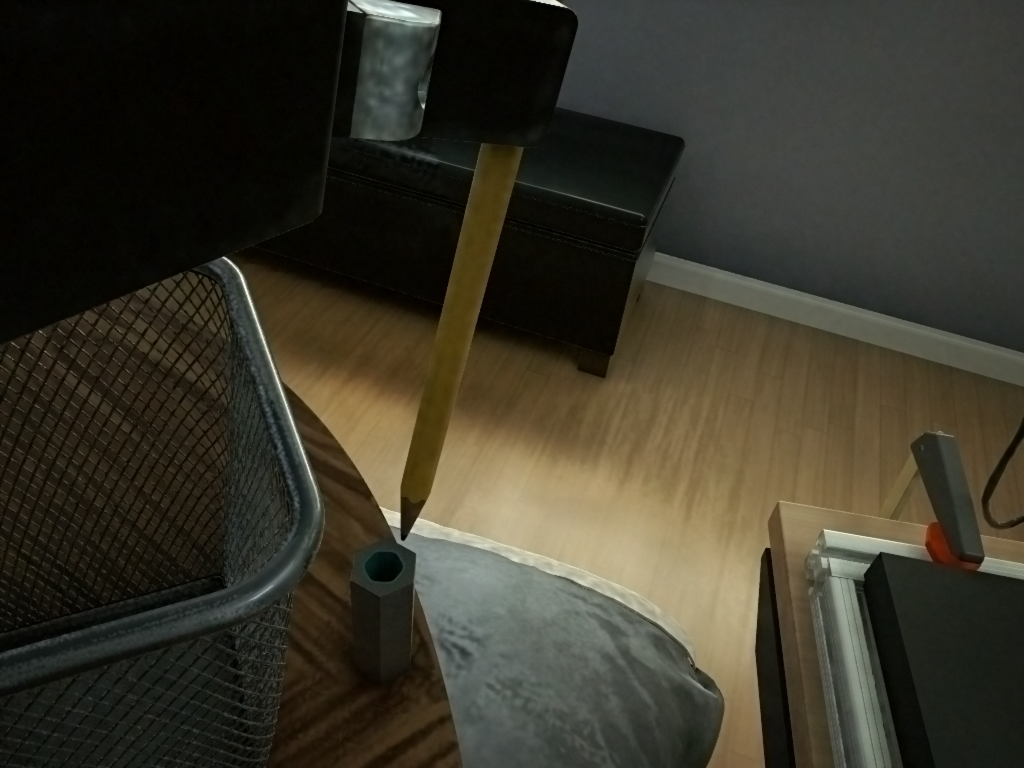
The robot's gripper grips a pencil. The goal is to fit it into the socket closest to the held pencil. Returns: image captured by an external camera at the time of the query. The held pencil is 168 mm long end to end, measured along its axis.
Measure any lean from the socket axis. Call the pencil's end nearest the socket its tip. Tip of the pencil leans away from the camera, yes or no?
No

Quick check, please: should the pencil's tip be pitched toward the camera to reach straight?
No

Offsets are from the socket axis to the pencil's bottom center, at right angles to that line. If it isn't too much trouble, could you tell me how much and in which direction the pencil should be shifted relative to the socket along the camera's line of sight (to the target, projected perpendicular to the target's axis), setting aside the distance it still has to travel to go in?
7 mm toward the camera

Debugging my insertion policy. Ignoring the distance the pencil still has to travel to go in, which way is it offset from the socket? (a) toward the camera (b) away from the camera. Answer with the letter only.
b

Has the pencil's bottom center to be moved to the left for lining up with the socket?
yes

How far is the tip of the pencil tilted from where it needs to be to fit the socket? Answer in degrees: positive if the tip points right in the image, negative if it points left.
-9°

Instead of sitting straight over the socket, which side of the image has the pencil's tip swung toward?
Left
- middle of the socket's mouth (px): (383, 566)
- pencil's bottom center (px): (402, 539)
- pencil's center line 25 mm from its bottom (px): (420, 469)
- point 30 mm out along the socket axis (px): (383, 488)
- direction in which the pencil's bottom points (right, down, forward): [-0.25, 0.79, 0.56]
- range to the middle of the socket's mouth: 19.6 cm
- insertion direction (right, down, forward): [-0.11, 0.74, 0.67]
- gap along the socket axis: 1 mm
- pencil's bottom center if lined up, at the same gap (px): (383, 563)
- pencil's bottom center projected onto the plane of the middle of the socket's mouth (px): (402, 542)
